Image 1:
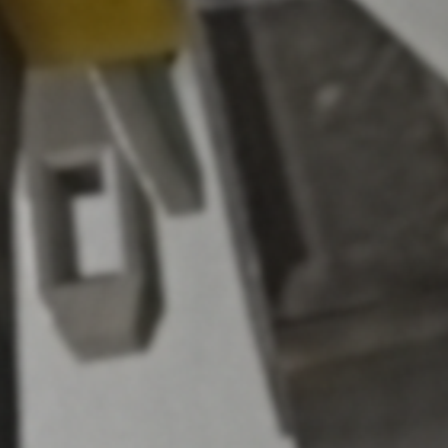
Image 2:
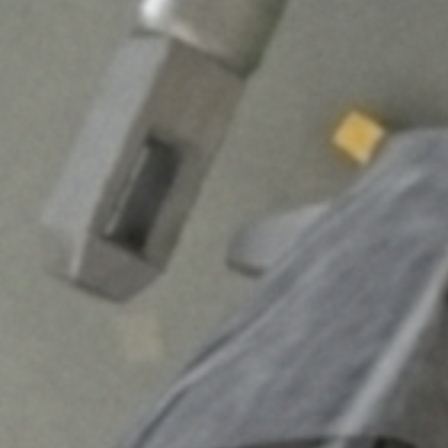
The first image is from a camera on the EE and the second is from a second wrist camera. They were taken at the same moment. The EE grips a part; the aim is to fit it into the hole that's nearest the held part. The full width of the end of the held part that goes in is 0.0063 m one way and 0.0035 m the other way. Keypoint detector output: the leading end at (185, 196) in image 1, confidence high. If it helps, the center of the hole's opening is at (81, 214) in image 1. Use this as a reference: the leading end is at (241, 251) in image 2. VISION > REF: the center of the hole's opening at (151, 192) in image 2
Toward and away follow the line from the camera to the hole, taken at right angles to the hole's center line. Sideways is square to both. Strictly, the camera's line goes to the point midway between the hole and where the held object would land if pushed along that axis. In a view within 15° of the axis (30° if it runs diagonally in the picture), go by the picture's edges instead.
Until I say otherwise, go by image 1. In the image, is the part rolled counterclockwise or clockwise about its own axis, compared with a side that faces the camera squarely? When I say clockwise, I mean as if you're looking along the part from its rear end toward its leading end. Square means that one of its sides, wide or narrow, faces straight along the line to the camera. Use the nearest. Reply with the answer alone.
clockwise
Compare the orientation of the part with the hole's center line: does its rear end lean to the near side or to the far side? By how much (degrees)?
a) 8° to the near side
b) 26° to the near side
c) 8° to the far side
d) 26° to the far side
c
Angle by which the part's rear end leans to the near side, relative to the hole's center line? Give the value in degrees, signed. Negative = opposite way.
-8
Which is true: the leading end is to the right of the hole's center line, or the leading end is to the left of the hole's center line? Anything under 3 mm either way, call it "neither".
right
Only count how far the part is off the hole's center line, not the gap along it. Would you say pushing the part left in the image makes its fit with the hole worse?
No
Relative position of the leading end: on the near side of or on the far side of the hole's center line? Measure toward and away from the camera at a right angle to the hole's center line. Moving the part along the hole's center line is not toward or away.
near side
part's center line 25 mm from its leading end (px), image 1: (111, 19)
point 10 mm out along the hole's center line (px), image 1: (51, 167)
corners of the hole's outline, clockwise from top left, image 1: (47, 161), (104, 151), (116, 269), (58, 279)
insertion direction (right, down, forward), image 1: [0.10, 0.36, 0.93]
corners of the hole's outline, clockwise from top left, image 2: (154, 129), (194, 152), (148, 256), (107, 234)
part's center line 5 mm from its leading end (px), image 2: (275, 249)
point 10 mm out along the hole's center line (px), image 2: (210, 201)
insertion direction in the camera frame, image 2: [-0.52, -0.07, 0.85]
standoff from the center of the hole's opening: 3.2 mm
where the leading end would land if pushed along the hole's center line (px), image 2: (221, 247)
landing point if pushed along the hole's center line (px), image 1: (193, 211)
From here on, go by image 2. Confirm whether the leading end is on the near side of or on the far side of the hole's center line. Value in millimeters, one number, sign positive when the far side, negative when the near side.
8.0
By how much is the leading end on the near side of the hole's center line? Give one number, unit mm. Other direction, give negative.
-8.0
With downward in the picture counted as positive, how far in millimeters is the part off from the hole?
+3.8 mm
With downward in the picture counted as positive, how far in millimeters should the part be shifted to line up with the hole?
-3.8 mm
